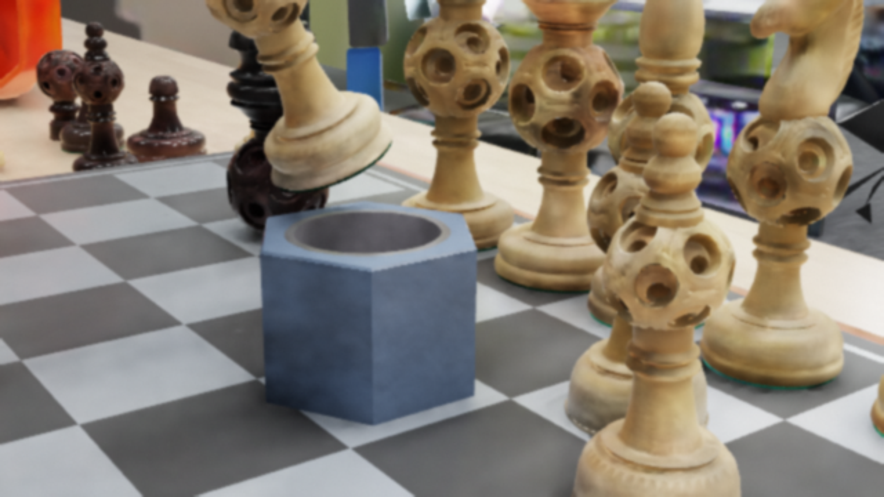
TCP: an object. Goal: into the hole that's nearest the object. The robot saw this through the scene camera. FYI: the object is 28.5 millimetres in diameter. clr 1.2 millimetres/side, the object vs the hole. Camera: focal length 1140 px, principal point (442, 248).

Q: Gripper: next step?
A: Tilt the object's top 20.1 degrees right and 12.0 degrees away from the camera, pivoting on its leading end. Move the object 7 mm right and 16 mm towards the camera. Then guide it straight in.
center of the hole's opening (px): (367, 231)
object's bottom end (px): (333, 158)
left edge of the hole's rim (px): (292, 232)
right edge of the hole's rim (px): (441, 230)
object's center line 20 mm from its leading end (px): (299, 78)
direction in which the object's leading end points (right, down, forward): [0.32, 0.81, 0.49]
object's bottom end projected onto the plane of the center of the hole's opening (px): (334, 211)
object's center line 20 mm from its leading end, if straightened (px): (331, 67)
